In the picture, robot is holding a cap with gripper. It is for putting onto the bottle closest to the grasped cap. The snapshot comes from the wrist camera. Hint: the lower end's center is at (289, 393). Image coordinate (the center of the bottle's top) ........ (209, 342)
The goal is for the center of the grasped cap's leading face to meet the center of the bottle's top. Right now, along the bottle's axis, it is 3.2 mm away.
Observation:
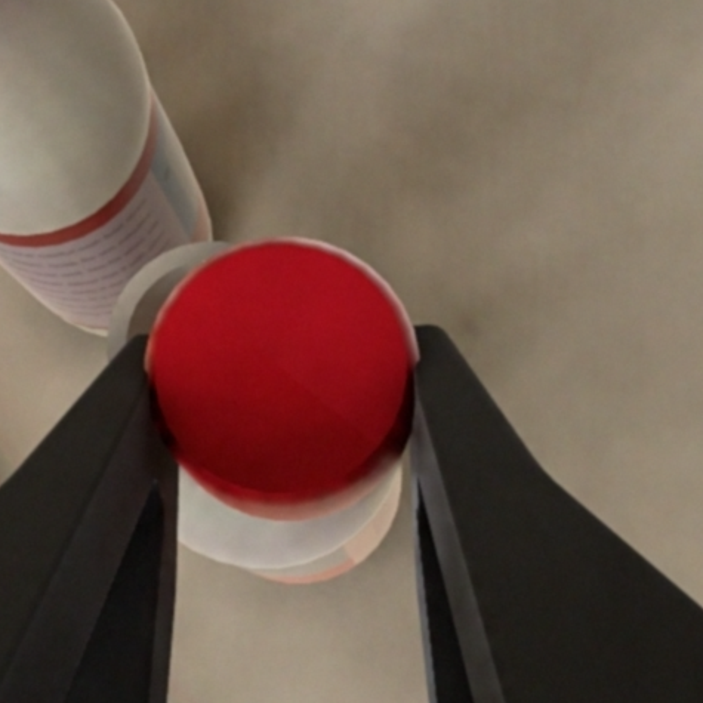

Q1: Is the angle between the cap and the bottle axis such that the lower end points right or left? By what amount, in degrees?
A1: 0.9 degrees left
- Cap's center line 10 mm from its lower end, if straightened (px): (281, 375)

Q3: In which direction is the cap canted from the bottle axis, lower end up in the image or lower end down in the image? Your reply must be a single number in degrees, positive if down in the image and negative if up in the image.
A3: -0.4

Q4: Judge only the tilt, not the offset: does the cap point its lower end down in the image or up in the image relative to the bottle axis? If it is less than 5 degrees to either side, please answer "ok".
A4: ok
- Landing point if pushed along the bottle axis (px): (291, 399)
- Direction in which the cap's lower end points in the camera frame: [0.06, 0.14, 0.99]
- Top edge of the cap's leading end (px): (289, 268)

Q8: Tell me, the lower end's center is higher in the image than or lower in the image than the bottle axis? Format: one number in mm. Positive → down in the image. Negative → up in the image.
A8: 6.0

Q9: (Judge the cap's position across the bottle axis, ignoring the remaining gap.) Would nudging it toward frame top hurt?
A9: No
